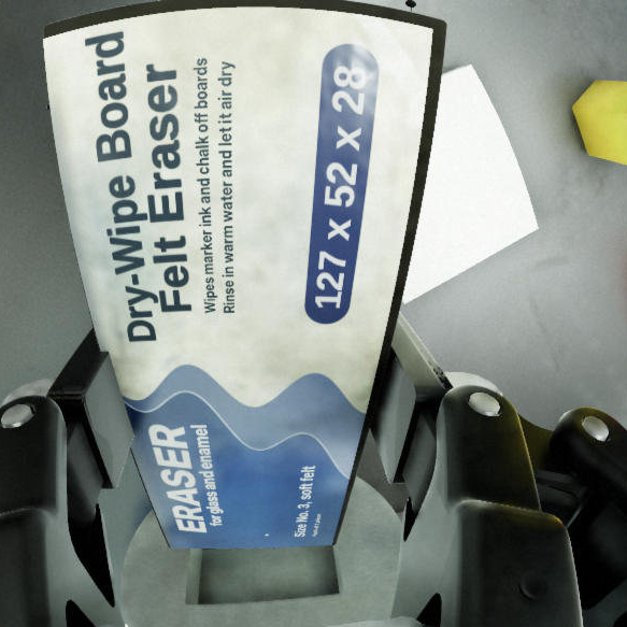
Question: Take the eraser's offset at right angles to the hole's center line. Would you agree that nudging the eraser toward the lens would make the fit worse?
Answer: No
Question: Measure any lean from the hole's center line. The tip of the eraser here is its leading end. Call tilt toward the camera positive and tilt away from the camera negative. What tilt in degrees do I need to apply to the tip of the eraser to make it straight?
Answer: +8°
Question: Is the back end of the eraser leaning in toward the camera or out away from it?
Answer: toward
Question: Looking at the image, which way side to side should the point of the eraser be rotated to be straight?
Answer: Right
